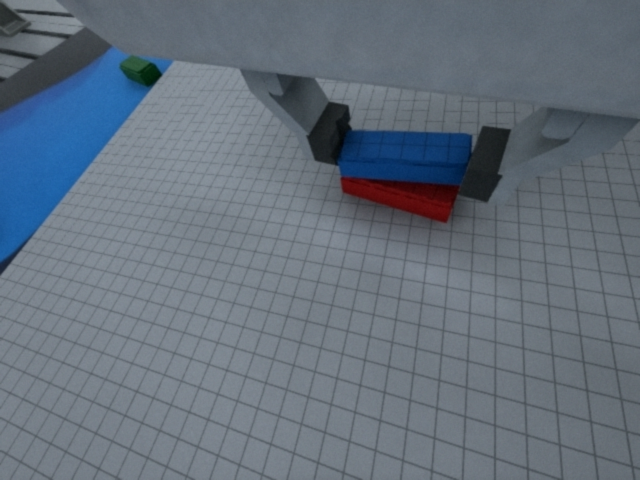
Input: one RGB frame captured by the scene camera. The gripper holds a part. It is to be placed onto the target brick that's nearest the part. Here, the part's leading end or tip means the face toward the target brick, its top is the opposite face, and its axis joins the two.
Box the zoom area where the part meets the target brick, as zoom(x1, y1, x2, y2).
zoom(320, 90, 510, 280)
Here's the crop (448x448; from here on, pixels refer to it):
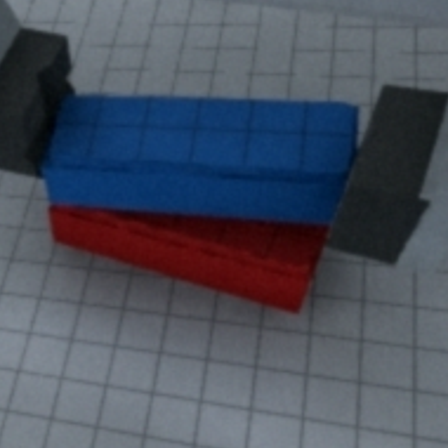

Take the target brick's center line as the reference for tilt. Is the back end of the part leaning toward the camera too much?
Yes

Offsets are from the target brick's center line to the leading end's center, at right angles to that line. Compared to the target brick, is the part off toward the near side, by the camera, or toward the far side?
Toward the far side, 3 mm.

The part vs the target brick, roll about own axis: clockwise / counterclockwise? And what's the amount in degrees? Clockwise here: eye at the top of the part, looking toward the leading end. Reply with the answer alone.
Counterclockwise, 12.9 degrees

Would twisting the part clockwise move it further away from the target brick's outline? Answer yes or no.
No

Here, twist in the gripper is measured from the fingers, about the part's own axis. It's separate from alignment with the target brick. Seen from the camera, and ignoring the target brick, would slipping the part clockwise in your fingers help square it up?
Yes

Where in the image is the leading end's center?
(192, 176)

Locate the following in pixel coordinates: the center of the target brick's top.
(185, 203)

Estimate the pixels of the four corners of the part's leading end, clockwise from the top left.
(66, 134), (345, 147), (340, 225), (48, 203)

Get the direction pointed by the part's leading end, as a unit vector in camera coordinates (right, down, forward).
[0.21, 0.41, 0.89]

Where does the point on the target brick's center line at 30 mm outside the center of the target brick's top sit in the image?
(197, 58)

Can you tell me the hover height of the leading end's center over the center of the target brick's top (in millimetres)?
4 mm

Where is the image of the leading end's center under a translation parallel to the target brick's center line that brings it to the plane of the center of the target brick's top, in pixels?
(190, 191)

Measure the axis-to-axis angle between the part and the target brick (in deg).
4.3 degrees
